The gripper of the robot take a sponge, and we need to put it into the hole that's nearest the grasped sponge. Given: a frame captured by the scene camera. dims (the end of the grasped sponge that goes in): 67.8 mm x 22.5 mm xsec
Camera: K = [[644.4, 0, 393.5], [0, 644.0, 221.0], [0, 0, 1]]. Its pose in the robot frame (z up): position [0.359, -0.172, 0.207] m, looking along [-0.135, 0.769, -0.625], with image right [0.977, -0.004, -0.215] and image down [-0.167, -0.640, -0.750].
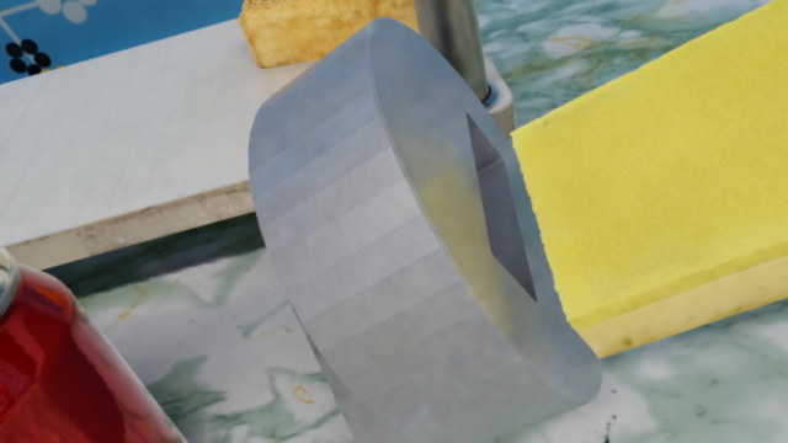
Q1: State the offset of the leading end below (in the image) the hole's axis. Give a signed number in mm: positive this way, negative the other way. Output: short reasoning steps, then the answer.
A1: Leading end at x=547, y=236, hole at x=498, y=197
Gap along the axis ≈ 10.5 mm
Pushed straight in, it lands at x=513, y=253
Its miss has a component of 56.6 px toward the bottom of the picture
Scale that way ≈ 3.49 px/mm
Offset = 56.6 / 3.49 = 16.2 mm
Answer: 16.2
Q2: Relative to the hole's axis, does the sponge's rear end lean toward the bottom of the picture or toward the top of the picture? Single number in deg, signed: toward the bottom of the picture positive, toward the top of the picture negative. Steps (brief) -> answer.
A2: Leading end at x=547, y=236
50 mm back along its center line: x=740, y=156
If it were straight, that would be at x=733, y=140
The difference has a component of 17.5 px toward the bottom of the picture
At about 4.2 px/mm, that's 17.5 / 4.2 = 4.2 mm
Its rear end leans asin(4.2 / 50) = 5° that way, so its leading end points toward the top of the picture
Answer: 5
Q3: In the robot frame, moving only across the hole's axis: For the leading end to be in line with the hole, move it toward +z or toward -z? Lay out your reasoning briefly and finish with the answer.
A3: Move toward the bottom of the picture ≈ -16.2 mm, along [0.32, -0.63, -0.71]
Move further from the camera ≈ 16.3 mm, along [0.26, 0.78, -0.57]
z: -16.2 × -0.71 + 16.3 × -0.57 = 2.2 mm
Answer: +z
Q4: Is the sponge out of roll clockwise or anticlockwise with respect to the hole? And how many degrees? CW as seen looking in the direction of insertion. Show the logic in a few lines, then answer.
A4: Across its leading end, its midline runs from x=522, y=155 to x=579, y=342
Matched to the hole, that would run from x=528, y=164 to x=573, y=333
So it's rolled about 7° anticlockwise
Answer: anticlockwise, 7°
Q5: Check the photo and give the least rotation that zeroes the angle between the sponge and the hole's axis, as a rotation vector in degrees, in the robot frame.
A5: [0, -6, 1]
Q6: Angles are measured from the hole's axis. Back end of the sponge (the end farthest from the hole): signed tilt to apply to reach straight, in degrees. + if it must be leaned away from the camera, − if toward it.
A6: -3°
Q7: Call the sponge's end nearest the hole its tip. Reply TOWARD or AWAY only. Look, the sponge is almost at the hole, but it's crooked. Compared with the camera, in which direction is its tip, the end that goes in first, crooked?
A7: TOWARD
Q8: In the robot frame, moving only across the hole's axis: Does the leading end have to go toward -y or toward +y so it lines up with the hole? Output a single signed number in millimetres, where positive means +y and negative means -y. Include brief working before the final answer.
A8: Move toward the bottom of the picture ≈ -16.2 mm, along [0.32, -0.63, -0.71]
Move further from the camera ≈ 16.3 mm, along [0.26, 0.78, -0.57]
y: -16.2 × -0.63 + 16.3 × 0.78 = 22.9 mm
Answer: 22.9
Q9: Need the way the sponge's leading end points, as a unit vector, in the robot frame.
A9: [-0.95, 0.01, -0.33]
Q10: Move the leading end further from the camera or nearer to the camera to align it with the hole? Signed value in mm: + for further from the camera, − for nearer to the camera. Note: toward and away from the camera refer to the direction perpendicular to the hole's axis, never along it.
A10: 16.3
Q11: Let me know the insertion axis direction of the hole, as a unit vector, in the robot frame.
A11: [-0.91, 0.00, -0.42]
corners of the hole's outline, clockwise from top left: x=465, y=110, x=503, y=158, x=538, y=305, x=490, y=252
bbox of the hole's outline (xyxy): [465, 110, 538, 305]
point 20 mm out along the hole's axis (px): x=557, y=164
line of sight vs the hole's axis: 76°
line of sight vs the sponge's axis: 82°
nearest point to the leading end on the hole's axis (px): x=528, y=180
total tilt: 6°
